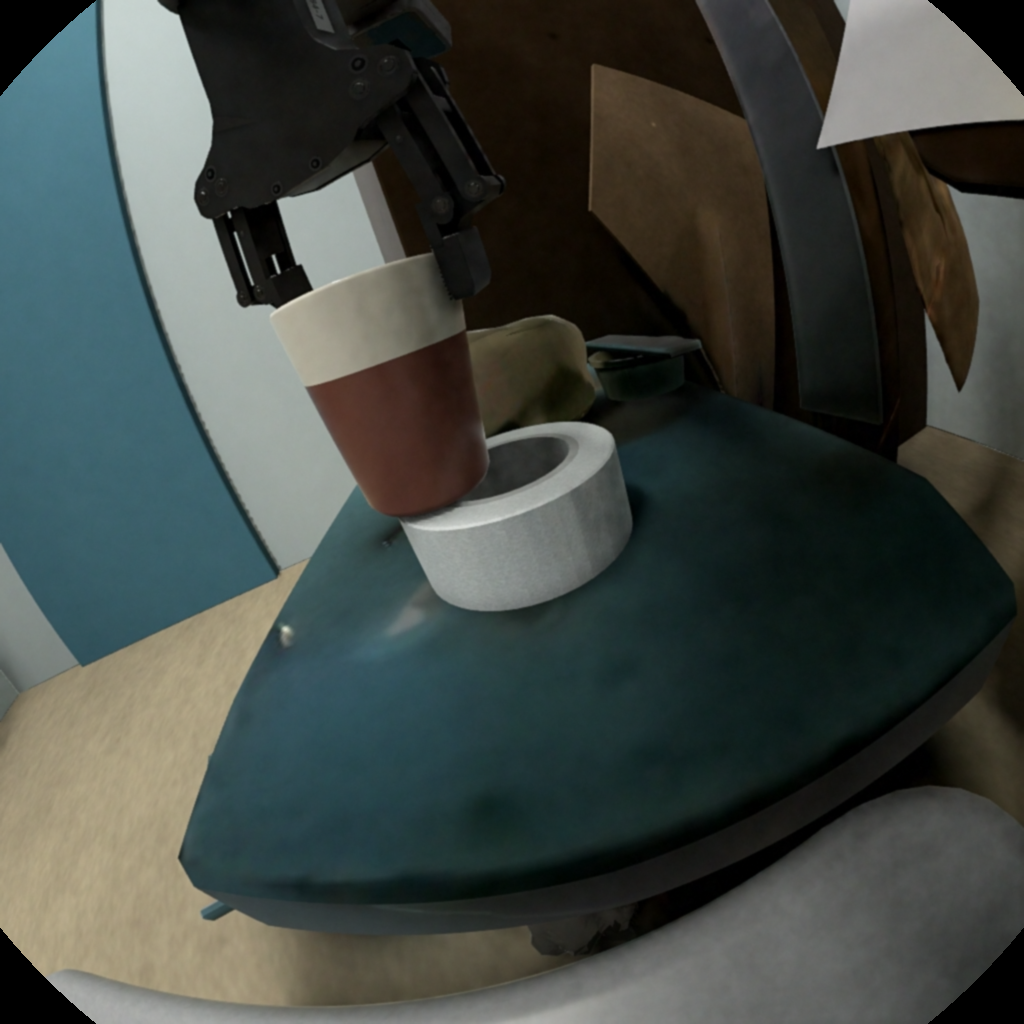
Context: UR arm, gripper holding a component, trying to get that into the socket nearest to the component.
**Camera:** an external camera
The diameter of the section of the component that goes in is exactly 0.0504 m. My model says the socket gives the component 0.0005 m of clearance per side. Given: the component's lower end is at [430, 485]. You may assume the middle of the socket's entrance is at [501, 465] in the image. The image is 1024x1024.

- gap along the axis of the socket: 3 mm
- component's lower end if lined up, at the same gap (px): [498, 457]
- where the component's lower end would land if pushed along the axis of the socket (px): [434, 493]
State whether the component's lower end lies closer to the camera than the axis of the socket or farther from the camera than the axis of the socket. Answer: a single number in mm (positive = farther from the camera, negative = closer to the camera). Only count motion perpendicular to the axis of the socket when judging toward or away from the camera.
-1
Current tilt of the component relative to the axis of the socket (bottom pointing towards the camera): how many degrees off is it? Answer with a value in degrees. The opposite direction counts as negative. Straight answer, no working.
-3.5
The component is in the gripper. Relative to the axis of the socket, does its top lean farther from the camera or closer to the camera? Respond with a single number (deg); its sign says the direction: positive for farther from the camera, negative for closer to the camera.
-3.5
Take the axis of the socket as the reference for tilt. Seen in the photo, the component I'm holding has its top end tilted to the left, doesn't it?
No
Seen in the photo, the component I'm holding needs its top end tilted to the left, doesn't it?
Yes
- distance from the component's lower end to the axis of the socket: 27 mm
